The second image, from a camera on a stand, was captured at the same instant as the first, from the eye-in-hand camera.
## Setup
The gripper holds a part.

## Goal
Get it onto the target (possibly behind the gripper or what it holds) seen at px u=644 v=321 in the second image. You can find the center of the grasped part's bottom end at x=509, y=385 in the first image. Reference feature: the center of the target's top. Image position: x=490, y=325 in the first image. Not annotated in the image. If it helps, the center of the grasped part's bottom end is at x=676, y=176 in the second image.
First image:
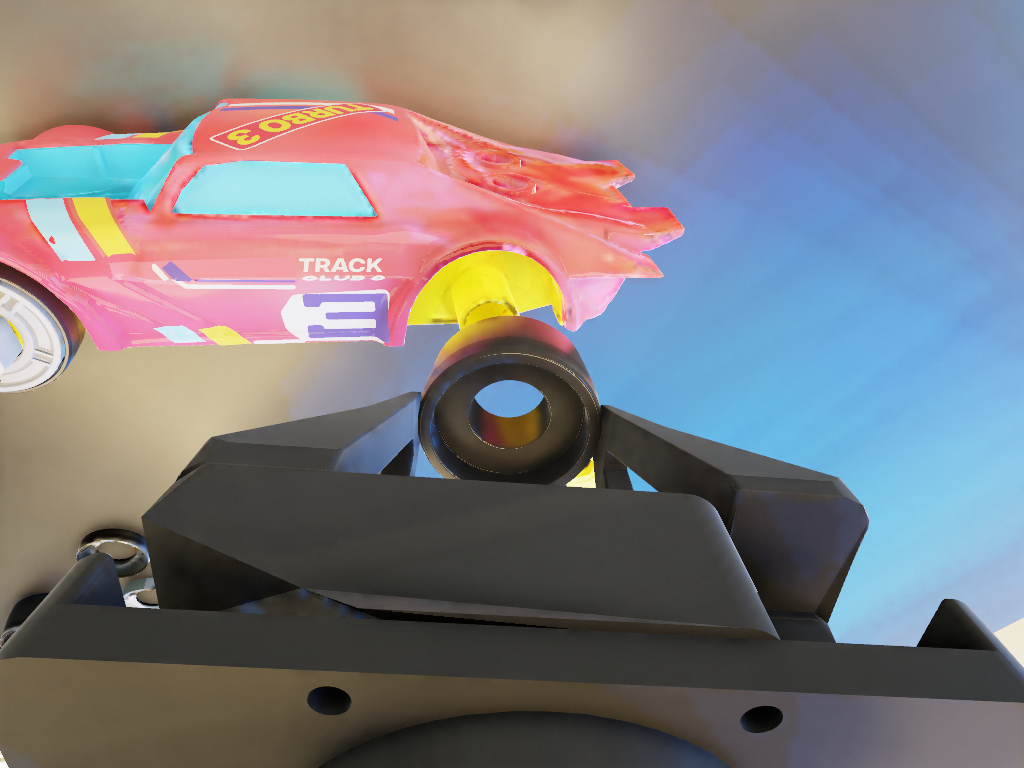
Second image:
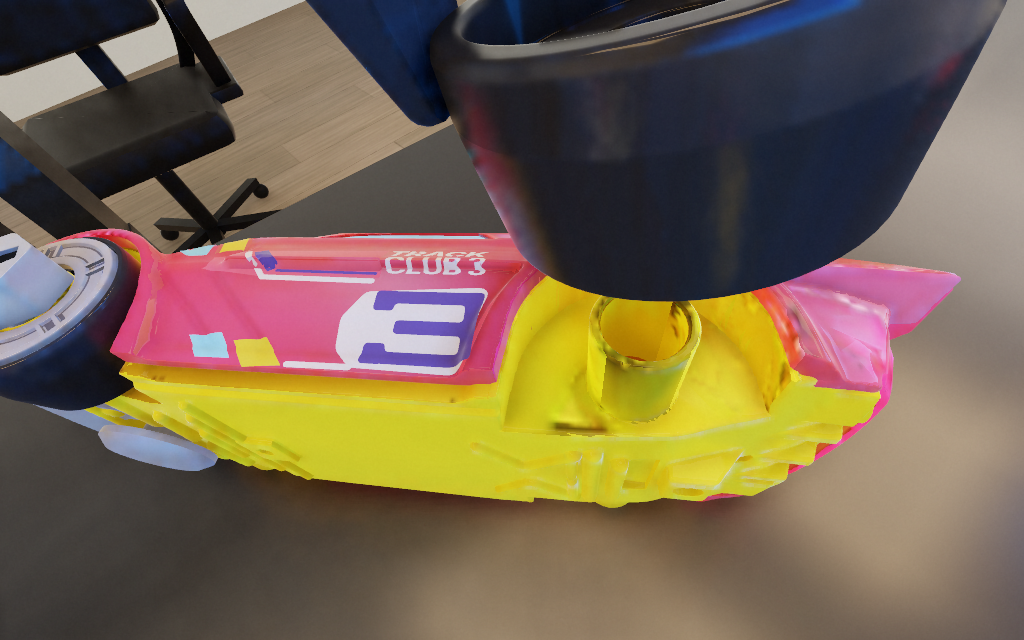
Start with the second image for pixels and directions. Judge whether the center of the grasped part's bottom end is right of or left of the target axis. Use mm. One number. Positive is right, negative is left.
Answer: 0.1
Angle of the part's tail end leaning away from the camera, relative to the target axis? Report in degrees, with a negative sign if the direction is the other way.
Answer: 5
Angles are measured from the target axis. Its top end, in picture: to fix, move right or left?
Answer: right
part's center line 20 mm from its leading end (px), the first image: x=509, y=425
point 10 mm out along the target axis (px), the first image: x=495, y=342
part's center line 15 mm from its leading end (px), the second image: x=671, y=44
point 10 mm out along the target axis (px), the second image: x=651, y=287
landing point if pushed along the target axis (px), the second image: x=644, y=321
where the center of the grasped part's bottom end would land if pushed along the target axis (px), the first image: x=490, y=325
